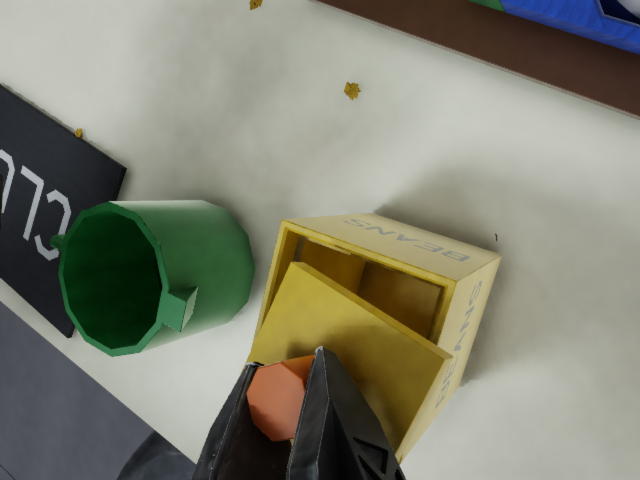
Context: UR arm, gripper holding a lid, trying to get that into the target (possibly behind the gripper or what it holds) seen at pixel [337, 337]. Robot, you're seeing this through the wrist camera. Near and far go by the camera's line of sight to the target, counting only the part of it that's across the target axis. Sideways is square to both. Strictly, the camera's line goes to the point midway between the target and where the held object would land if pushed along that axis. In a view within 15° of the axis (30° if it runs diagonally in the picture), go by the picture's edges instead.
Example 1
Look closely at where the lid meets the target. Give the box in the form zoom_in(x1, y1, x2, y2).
zoom_in(240, 90, 630, 480)
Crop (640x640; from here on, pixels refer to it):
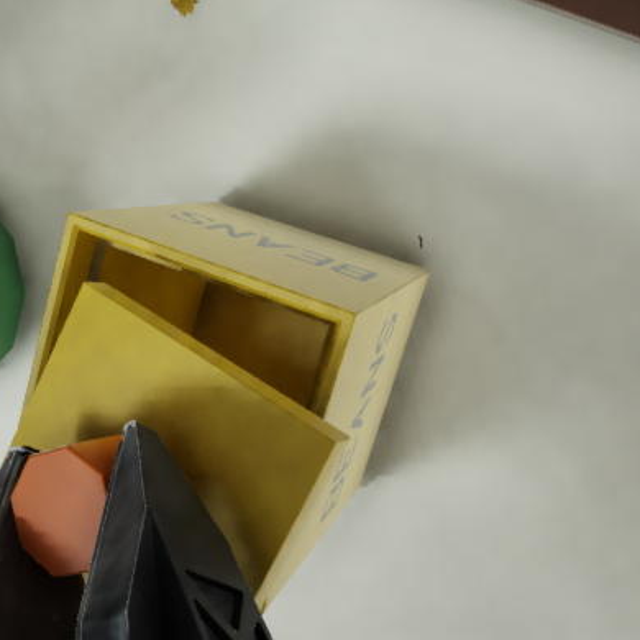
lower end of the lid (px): (159, 482)
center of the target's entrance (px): (160, 406)
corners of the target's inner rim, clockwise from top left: (74, 226), (339, 321), (253, 599), (15, 475)
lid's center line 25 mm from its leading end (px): (64, 510)
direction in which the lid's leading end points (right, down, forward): [0.53, 0.08, 0.85]
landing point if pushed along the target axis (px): (186, 463)

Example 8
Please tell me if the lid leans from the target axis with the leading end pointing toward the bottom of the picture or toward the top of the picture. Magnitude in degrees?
down, 9.5°

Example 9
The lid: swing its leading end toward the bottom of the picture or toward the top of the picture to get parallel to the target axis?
up

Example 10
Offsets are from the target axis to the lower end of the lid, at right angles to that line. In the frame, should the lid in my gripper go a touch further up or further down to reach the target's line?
up

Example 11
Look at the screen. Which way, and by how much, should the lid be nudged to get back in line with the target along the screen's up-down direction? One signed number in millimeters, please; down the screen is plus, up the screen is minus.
-10.0 mm

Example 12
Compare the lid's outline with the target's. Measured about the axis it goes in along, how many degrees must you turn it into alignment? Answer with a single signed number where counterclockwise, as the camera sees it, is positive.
+8.1 degrees

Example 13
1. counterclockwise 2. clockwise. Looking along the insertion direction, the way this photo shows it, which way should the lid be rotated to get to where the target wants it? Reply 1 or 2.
1
